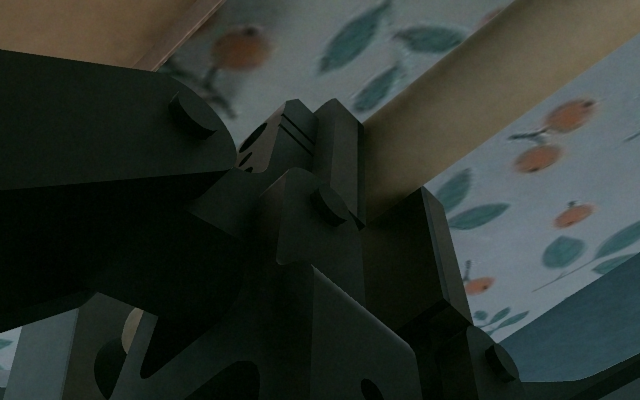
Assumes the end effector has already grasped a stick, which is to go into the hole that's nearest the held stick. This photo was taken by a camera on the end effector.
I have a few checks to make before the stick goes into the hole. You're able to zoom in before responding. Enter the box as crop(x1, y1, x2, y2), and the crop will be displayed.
crop(30, 220, 210, 400)
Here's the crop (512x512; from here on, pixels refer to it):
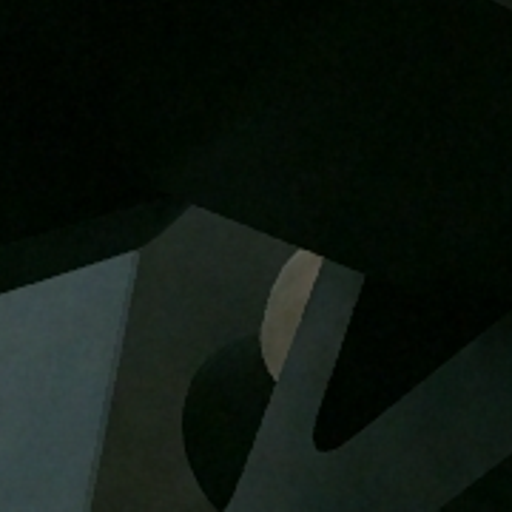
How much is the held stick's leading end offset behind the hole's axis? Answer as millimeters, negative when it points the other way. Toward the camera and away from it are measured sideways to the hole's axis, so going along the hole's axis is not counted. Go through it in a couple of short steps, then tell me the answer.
Leading end at (315, 350), hole at (288, 439)
Gap along the axis ≈ 5.1 mm
Pushed straight in, it lands at (280, 377)
Its miss has a component of 32.0 px away from the viewer
Scale that way ≈ 9.83 px/mm
Offset = 32.0 / 9.83 = 3.3 mm
Answer: 3.3
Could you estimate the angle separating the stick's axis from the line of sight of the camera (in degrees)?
42
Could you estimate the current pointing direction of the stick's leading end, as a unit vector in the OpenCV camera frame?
[-0.70, 0.54, 0.47]
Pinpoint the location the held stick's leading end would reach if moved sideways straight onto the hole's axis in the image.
(323, 413)
